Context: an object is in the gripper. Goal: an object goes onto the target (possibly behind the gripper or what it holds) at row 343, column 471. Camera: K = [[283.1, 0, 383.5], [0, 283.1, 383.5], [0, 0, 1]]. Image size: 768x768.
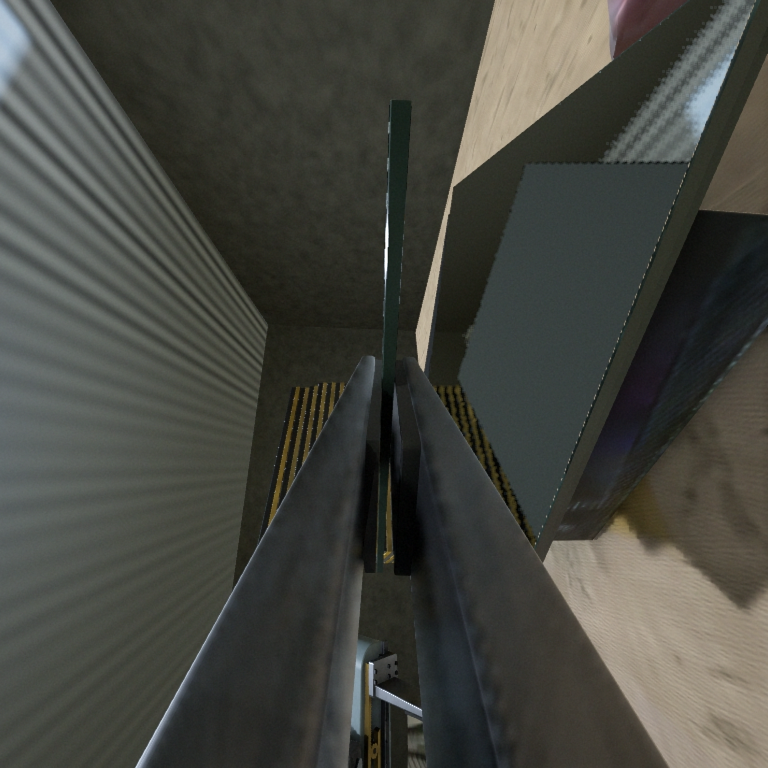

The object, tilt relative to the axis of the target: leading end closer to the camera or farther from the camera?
Closer

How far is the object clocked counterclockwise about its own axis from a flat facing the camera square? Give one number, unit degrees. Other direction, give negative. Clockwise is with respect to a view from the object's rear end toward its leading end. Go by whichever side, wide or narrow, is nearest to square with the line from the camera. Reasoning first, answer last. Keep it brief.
Across its leading end, its midline runs from (384, 442) to (397, 141)
Square to the camera, that would run from (384, 483) to (394, 174)
So it's rolled about 29° clockwise
Answer: -29

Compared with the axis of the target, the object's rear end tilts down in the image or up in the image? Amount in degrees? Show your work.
Leading end at (388, 341)
10 mm back along its center line: (369, 340)
If it were straight, that would be at (369, 340)
The difference has a component of 0.2 px down in the image
At about 1.92 px/mm, that's 0.2 / 1.92 = 0.1 mm
Its rear end leans asin(0.1 / 10) = 1° that way, so its leading end points up in the image
Answer: Down, 1°

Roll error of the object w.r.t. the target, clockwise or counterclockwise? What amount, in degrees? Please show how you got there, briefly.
Across its leading end, its midline runs from (384, 442) to (397, 141)
Matched to the target, that would run from (384, 462) to (395, 151)
So it's rolled about 13° clockwise
Answer: Clockwise, 13°

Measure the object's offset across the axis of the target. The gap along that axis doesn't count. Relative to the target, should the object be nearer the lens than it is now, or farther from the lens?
Nearer

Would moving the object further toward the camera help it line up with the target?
Yes

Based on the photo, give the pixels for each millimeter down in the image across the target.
2.0

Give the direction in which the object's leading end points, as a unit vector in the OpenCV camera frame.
[1.00, 0.03, 0.01]

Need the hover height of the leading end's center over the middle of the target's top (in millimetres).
40.8 mm

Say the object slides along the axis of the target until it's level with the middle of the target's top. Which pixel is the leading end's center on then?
(464, 344)

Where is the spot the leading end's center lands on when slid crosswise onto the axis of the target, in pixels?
(390, 340)
